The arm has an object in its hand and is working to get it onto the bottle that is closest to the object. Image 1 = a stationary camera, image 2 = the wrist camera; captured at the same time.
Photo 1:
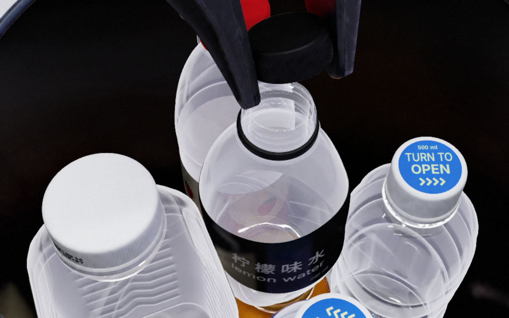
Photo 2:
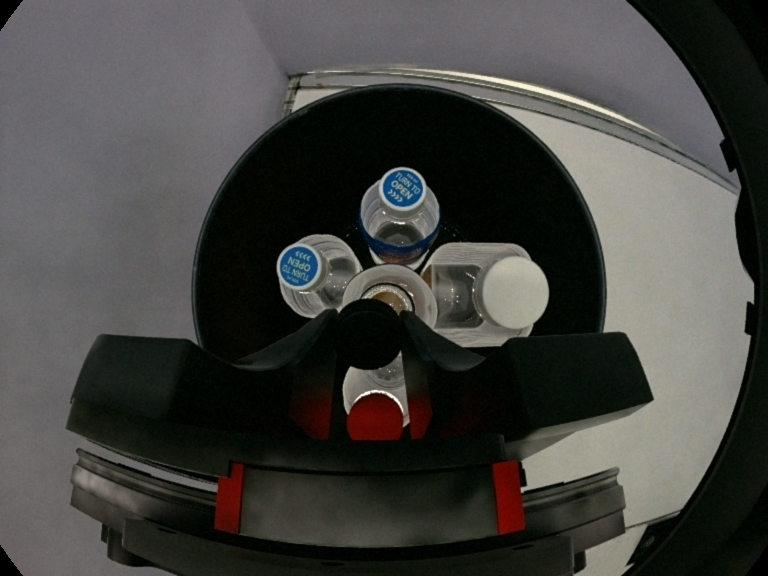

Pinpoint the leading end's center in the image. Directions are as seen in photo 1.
[290, 60]
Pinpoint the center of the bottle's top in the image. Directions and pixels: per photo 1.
[279, 103]
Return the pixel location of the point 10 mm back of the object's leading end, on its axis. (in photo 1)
[285, 35]
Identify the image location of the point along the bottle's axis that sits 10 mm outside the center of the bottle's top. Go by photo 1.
[280, 86]
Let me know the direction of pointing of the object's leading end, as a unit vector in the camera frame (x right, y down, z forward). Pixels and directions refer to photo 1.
[0.21, 0.78, 0.60]
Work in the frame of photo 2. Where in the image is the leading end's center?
[368, 329]
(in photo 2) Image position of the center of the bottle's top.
[384, 312]
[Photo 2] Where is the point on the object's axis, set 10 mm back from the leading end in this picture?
[367, 340]
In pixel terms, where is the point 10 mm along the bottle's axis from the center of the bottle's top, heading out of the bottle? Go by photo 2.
[382, 313]
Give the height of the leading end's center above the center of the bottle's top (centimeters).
1.34
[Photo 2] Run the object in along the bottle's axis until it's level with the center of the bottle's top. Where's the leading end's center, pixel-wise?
[371, 326]
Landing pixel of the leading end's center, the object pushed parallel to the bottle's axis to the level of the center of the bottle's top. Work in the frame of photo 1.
[288, 85]
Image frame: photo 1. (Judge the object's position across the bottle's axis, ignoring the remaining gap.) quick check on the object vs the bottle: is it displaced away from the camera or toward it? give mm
away from the camera, 9.0 mm
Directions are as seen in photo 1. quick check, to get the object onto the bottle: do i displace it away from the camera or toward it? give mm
toward the camera, 9.0 mm
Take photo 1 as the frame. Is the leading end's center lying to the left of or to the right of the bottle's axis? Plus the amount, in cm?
0.26 cm right
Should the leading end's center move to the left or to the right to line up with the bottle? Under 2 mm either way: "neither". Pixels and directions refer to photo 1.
Left
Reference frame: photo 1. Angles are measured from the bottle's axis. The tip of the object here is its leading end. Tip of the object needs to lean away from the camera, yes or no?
Yes
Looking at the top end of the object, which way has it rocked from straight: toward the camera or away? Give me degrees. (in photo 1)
Away from the camera, 18°
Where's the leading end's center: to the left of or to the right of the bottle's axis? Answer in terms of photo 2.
Left
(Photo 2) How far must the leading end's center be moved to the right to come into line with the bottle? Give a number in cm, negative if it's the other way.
0.64
